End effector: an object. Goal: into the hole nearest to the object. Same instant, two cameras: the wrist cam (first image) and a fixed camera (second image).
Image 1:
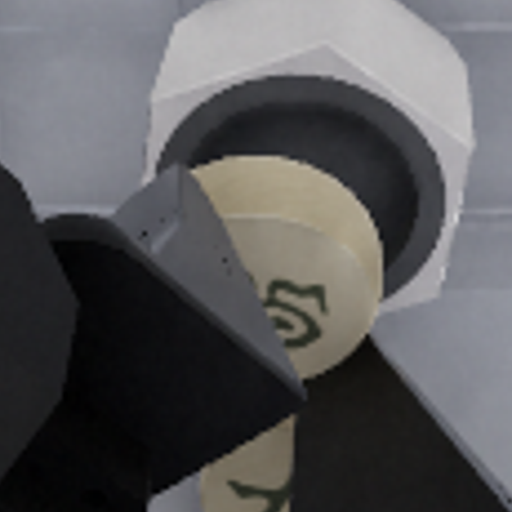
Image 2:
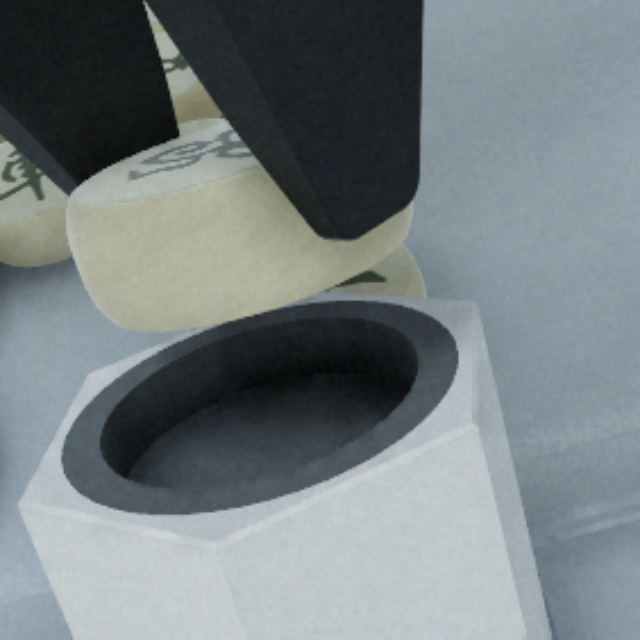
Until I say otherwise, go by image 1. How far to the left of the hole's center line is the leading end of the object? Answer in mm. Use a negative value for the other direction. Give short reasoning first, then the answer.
Leading end at (260, 245), hole at (298, 204)
Gap along the axis ≈ 16.4 mm
Pushed straight in, it lands at (269, 188)
Its miss has a component of 31.4 px to the left
Scale that way ≈ 6.25 px/mm
Offset = 31.4 / 6.25 = 5.0 mm
Final answer: 5.0
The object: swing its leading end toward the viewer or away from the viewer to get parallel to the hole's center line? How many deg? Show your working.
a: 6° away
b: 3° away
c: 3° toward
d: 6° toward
If it were straight, the object would be seen about 34° from end-on
It's seen about 40° from end-on
Its rear end leans 40 - 34 = 6° away from the viewer, so its leading end points toward the viewer
Final answer: a
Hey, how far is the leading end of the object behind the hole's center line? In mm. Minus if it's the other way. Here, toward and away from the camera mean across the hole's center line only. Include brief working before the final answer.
Image 1: leading end at (260, 245), hole at (298, 204)
Image 2: leading end at (258, 267), hole at (258, 395)
Let g be the gap along the axis, d the offset away from image 1's camera, and s the offset to the right in image 1
s ≈ -5.0 mm
In image 1 it looks 6.8 mm out along the axis: 0.54 g + 0.84 d + 0.02 s = 6.8
In image 2 it looks 13.2 mm out along the axis: 0.9 g + 0.42 d + 0.11 s = 13.2
Solving: g = 16.3 mm, d = -2.3 mm
Final answer: -2.3
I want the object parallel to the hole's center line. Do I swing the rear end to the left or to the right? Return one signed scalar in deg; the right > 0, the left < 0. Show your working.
Leading end at (260, 245)
10 mm back along its center line: (255, 289)
If it were straight, that would be at (253, 283)
The difference has a component of 2.5 px to the right
At about 6.98 px/mm, that's 2.5 / 6.98 = 0.4 mm
Its rear end leans asin(0.4 / 10) = 2° that way, so its leading end points to the left
Final answer: -2
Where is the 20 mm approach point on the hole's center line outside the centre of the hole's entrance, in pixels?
(289, 275)
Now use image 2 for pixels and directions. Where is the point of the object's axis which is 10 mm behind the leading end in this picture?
(231, 179)
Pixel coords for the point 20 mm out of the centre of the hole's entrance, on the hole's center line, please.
(208, 237)
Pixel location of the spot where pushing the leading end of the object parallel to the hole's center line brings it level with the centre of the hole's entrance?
(297, 396)
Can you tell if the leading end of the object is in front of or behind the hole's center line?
In front
